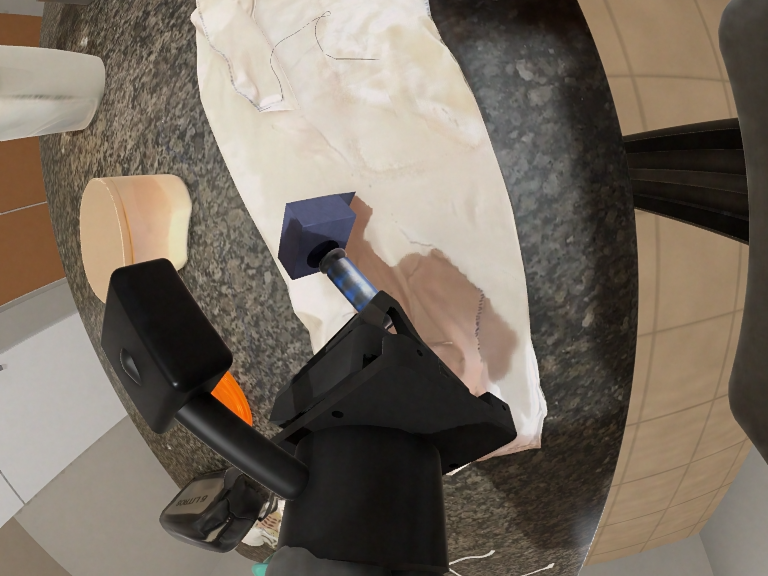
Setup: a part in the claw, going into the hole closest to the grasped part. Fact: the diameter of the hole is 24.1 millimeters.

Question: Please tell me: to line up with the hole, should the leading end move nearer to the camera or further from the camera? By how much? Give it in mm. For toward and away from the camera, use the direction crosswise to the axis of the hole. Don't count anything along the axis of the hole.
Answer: 2 mm nearer
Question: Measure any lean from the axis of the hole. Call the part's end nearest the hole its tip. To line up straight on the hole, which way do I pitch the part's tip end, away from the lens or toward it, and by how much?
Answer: Away from the lens, 9°
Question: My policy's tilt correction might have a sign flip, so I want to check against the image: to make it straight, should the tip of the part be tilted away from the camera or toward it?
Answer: The tip should be tilted away from the camera.
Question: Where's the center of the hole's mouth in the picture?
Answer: x=323, y=254
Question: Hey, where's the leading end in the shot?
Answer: x=330, y=258
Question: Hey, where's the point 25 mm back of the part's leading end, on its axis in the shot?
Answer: x=354, y=286
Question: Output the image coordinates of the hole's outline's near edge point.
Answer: x=316, y=245
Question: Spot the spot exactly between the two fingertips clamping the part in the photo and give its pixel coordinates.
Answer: x=376, y=308
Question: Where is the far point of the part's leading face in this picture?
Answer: x=333, y=263
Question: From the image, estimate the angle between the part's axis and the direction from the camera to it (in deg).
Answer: 67
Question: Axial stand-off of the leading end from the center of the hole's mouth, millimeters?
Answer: 5 mm
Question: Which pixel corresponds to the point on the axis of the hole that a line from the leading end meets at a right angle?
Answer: x=326, y=259
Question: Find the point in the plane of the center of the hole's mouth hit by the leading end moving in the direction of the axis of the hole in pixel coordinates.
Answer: x=326, y=253
